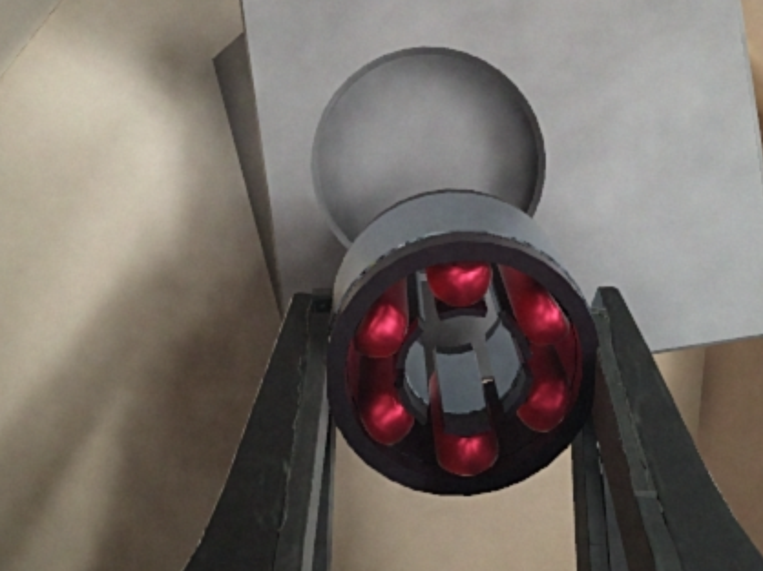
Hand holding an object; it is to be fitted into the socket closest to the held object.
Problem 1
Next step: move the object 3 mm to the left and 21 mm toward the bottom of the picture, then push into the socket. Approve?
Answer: No. That move goes the wrong way. Tilt the object's rear end 3° to the left and 14° toward the top of the picture, pivoting on its leading end. Shift the object 3 mm to the left and 21 mm toward the top of the picture. Then guide it straight in.
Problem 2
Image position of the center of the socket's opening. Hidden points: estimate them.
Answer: [429, 163]
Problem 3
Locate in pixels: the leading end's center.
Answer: [451, 299]
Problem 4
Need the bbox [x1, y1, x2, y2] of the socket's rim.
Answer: [311, 46, 545, 280]
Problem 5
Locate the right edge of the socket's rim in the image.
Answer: [546, 163]
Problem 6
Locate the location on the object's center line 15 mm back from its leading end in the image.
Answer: [459, 342]
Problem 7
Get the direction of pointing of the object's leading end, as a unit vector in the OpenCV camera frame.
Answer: [-0.10, -0.23, 0.97]
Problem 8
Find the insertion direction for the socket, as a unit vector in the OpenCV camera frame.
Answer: [-0.06, 0.02, 1.00]
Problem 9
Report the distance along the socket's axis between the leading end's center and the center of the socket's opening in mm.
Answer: Unclear when looking along the axis: probably 14 to 30 mm. A look from the side would settle it.
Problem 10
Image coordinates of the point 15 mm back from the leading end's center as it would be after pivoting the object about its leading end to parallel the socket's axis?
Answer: [454, 315]
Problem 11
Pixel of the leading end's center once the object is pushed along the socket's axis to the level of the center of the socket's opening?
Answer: [448, 285]
